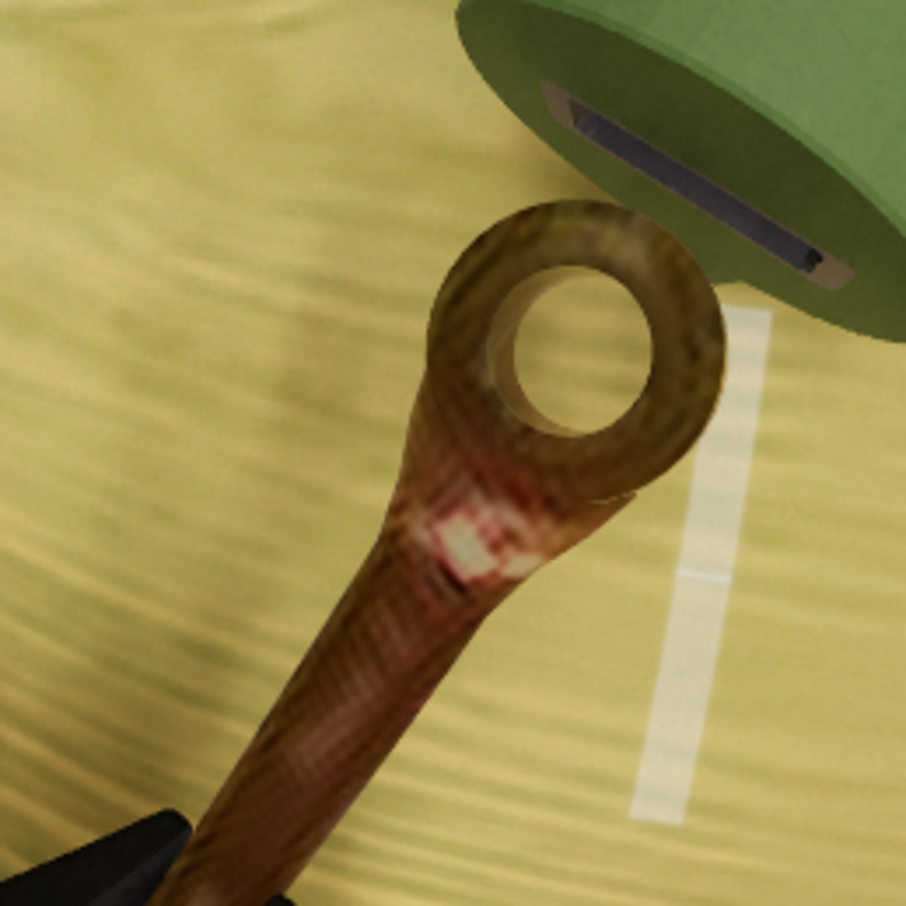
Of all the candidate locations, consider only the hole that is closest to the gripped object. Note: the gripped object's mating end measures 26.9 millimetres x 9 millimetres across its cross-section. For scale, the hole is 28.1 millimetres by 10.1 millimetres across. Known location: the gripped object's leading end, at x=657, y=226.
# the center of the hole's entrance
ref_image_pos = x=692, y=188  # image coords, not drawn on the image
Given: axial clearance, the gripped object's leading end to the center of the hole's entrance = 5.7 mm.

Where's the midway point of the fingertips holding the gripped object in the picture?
x=234, y=868

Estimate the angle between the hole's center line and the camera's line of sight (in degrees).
76

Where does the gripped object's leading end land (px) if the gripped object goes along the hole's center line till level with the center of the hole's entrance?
x=690, y=175

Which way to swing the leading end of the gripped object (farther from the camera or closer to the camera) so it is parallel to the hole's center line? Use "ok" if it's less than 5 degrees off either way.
farther

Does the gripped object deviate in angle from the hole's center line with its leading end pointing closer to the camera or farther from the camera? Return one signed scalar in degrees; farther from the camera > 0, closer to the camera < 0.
-7

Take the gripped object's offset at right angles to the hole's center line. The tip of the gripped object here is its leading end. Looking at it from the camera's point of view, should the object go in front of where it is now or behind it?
behind

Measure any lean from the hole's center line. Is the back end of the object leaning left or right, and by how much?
Right, 2°

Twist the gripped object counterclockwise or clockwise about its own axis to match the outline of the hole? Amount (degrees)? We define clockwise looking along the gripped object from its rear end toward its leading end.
4 degrees clockwise
